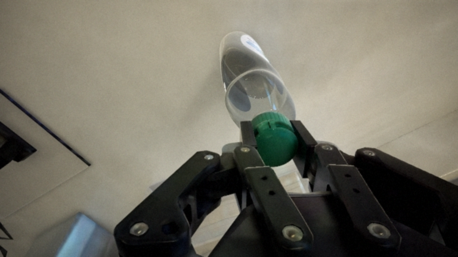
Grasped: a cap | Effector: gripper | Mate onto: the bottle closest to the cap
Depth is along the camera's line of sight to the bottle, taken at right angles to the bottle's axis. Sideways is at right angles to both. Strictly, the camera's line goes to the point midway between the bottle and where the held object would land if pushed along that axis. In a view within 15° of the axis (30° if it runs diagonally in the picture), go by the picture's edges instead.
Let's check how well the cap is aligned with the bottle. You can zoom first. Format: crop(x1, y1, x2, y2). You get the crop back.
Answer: crop(210, 80, 320, 190)
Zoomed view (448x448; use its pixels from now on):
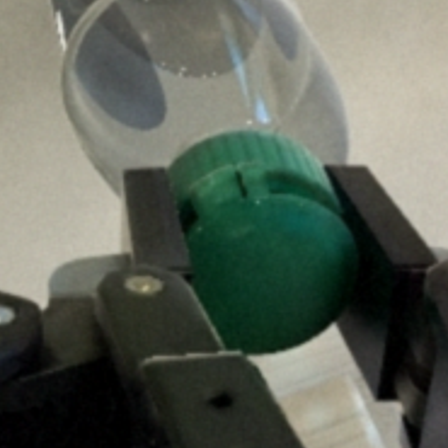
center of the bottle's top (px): (229, 181)
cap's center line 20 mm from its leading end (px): (263, 279)
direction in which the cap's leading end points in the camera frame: [-0.04, -0.51, 0.86]
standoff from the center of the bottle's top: 18 mm
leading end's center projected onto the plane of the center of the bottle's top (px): (222, 158)
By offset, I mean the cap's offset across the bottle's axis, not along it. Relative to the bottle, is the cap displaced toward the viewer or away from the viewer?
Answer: Toward the viewer
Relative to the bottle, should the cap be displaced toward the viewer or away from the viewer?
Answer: Away from the viewer
